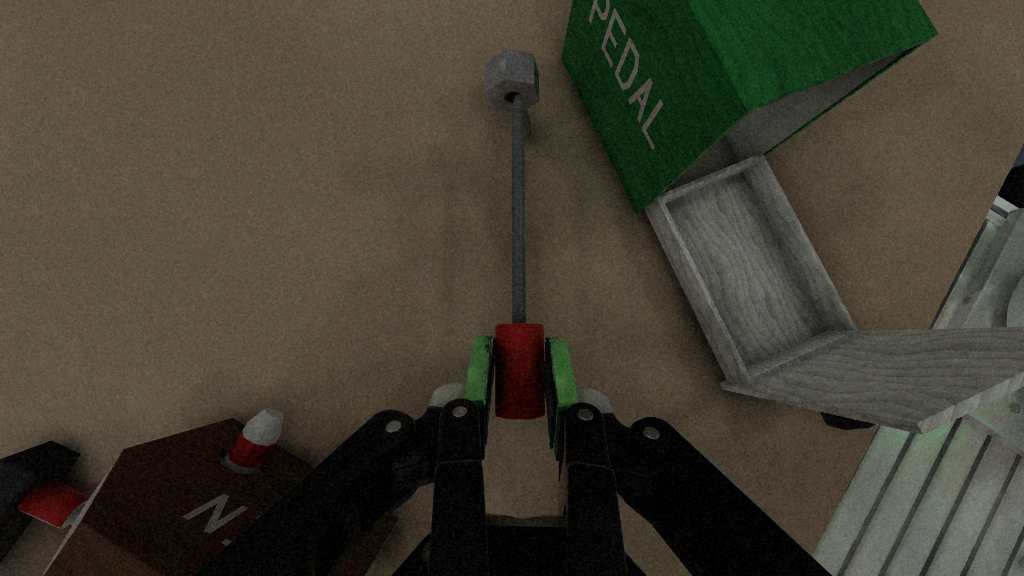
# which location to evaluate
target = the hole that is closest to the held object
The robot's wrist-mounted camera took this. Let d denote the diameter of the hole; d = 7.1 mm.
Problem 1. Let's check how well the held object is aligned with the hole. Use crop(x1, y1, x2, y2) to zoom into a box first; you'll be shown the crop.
crop(460, 50, 570, 160)
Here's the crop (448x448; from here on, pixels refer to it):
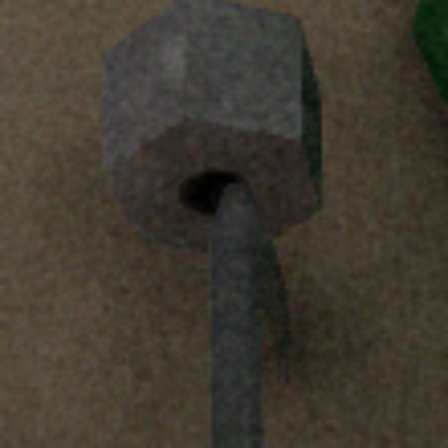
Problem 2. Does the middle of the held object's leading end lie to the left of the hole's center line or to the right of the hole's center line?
Right
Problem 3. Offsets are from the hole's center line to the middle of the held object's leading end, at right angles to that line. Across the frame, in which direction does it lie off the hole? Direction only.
right
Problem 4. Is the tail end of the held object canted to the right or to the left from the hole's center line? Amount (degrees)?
0 degrees
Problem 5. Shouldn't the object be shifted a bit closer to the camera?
No
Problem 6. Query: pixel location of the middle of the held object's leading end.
(234, 186)
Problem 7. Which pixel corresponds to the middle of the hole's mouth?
(214, 192)
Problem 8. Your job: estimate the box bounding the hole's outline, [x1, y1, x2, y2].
[185, 173, 244, 211]
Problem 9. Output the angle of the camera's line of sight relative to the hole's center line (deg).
55 degrees
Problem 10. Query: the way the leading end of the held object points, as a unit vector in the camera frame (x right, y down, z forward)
[0.00, -0.99, 0.15]
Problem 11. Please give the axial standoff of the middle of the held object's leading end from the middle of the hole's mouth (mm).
3.0 mm
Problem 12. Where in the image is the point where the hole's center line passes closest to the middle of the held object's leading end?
(215, 215)
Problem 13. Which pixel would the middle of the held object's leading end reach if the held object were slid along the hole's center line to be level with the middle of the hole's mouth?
(234, 163)
